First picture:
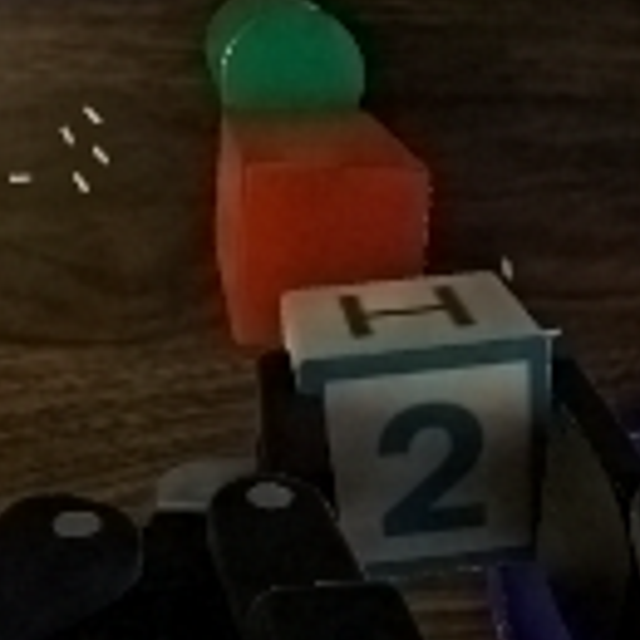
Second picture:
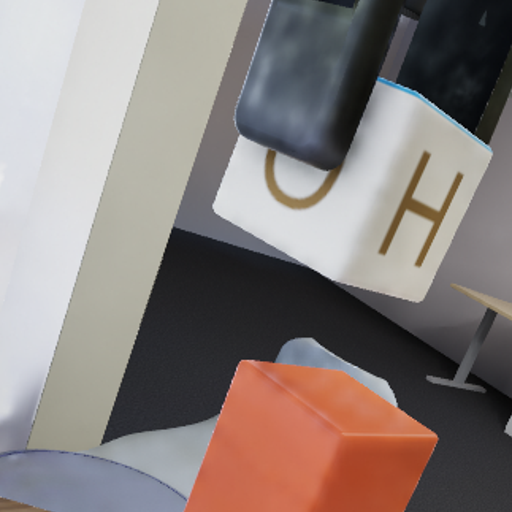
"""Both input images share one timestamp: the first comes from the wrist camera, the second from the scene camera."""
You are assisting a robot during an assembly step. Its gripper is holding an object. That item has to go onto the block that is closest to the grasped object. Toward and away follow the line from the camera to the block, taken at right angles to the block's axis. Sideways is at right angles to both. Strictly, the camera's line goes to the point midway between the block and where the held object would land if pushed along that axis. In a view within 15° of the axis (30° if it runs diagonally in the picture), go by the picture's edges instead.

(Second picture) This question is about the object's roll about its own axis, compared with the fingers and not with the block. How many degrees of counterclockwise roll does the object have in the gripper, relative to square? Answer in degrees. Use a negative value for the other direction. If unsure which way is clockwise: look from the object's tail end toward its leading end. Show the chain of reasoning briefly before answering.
Across its leading end, its midline runs from (262, 227) to (383, 295)
Square in the fingers, that would run from (269, 229) to (377, 293)
So it's rolled about 8° counterclockwise
Final answer: 8
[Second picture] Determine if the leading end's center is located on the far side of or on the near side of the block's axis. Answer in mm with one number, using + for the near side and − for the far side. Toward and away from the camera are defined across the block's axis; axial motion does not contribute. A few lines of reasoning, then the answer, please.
The second picture: leading end at (320, 259), block at (342, 397)
The first picture: leading end at (394, 381), block at (333, 258)
Let g be the gap along the axis, d the offset away from the second picture's camera, and s the offset to the right in the second picture
s ≈ -13.5 mm
In the second picture it looks 21.5 mm out along the axis: 0.96 g + 0.27 d + 0.01 s = 21.5
In the first picture it looks -0.2 mm across the axis (right is positive): -0.98 d - 0.19 s = -0.2
Solving: g = 21.7 mm, d = 2.8 mm
Final answer: -2.8
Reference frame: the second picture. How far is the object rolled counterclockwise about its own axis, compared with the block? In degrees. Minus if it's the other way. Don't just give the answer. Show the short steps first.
Across its leading end, its midline runs from (262, 227) to (383, 295)
Matched to the block, that would run from (270, 230) to (376, 293)
So it's rolled about 8° counterclockwise
Final answer: 8
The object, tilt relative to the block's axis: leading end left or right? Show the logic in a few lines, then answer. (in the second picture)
Leading end at (320, 259)
30 mm back along its center line: (390, 98)
If it were straight, that would be at (384, 95)
The difference has a component of 5.9 px right
At about 5.89 px/mm, that's 5.9 / 5.89 = 1.0 mm
Its tail end leans asin(1.0 / 30) = 2° that way, so its leading end points left
Final answer: Left
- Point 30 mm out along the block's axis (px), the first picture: (363, 318)
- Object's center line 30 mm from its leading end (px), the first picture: (430, 466)
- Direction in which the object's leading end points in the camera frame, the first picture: [-0.02, -0.28, 0.96]
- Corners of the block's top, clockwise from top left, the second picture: (237, 356), (342, 368), (443, 436), (342, 435)
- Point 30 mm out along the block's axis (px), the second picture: (406, 248)
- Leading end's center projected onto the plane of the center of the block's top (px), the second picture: (278, 366)
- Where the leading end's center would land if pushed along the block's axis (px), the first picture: (369, 332)
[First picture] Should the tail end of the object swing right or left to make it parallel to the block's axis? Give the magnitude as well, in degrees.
Right, 1 degree
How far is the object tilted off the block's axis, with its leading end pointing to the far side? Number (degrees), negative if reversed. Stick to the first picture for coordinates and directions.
2
